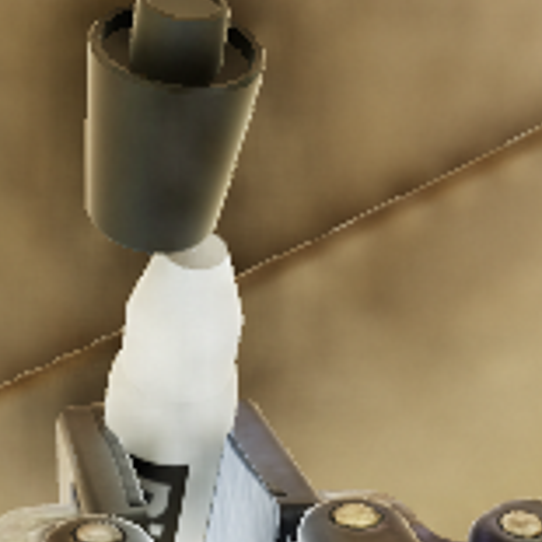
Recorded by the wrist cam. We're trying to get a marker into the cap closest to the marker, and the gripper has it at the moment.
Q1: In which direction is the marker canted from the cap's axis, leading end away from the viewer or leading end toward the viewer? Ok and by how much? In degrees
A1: Away, 1°
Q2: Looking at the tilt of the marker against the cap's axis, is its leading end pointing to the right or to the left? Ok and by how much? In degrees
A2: Left, 3°
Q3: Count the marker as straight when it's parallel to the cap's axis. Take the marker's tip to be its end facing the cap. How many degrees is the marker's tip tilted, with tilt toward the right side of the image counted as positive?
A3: -3°
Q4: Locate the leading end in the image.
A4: (194, 248)
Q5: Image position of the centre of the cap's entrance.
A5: (151, 211)
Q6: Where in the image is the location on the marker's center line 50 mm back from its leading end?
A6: (151, 518)
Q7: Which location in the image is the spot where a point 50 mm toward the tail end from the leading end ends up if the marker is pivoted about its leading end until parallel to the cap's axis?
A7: (137, 509)
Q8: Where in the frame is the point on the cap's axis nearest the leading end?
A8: (146, 239)
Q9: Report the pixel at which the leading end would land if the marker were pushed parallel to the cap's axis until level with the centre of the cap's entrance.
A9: (199, 221)
